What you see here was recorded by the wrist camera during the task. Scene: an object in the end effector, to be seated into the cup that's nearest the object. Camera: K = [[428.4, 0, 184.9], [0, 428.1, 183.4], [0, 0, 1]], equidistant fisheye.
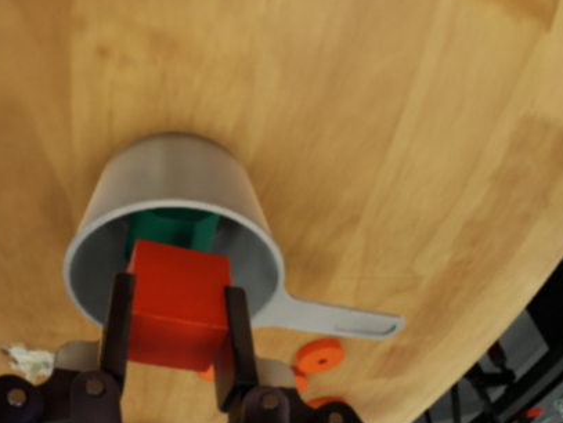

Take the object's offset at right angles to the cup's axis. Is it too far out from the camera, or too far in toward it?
Too far in toward the camera, 10.1 mm.

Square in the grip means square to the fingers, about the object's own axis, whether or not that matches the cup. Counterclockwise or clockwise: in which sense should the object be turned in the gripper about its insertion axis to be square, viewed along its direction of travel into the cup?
Counterclockwise

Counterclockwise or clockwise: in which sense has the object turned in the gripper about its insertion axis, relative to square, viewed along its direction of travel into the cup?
Clockwise

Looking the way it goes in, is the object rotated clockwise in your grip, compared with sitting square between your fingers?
Yes
